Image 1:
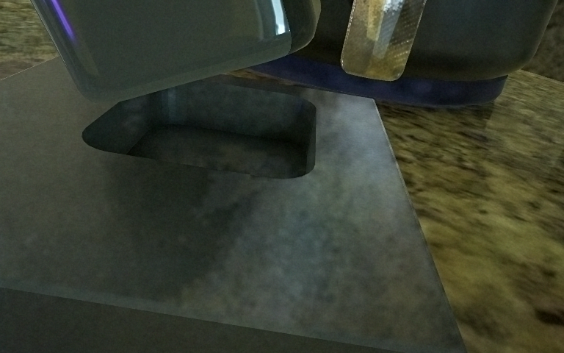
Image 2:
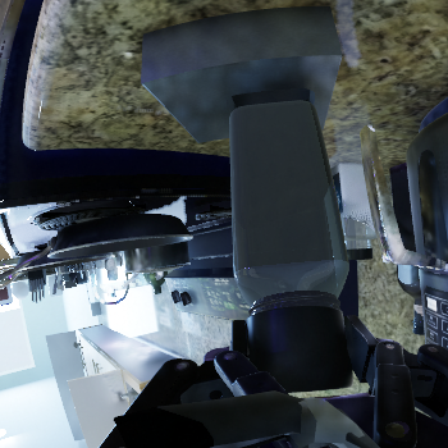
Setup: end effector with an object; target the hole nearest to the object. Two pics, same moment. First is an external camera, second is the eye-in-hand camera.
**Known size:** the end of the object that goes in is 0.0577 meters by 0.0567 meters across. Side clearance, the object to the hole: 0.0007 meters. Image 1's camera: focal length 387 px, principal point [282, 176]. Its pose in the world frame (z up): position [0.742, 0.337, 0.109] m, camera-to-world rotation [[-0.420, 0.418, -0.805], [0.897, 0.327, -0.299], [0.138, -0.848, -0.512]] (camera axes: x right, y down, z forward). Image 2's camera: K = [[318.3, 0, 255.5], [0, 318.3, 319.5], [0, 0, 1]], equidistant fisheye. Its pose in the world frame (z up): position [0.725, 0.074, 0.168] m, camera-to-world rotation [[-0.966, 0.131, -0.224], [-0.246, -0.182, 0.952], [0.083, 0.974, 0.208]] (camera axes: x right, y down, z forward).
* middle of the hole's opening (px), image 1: [218, 116]
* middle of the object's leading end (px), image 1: [222, 58]
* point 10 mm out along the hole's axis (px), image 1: [220, 83]
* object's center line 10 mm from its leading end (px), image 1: [208, 20]
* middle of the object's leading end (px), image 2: [274, 129]
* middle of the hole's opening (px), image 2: [272, 108]
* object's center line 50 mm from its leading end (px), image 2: [282, 183]
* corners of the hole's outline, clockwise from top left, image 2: [223, 96], [316, 87], [311, 121], [237, 127]
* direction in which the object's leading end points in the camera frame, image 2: [-0.06, -0.98, 0.21]
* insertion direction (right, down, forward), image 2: [-0.08, -0.97, -0.21]
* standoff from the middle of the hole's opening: 17 mm
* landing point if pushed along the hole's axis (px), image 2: [272, 108]
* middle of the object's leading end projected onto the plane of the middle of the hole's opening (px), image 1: [218, 116]
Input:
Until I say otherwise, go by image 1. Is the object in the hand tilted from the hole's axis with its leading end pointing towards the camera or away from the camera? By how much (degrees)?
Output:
towards, 7 degrees
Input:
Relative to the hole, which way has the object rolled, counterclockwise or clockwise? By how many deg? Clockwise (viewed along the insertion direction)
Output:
clockwise, 2 degrees
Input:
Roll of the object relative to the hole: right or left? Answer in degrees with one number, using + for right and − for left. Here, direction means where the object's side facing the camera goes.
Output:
-2
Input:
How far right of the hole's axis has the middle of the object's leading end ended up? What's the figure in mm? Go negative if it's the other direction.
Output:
0
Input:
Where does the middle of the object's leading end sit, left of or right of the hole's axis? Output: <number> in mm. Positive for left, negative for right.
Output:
0
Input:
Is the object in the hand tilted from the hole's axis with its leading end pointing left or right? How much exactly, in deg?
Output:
right, 23 degrees
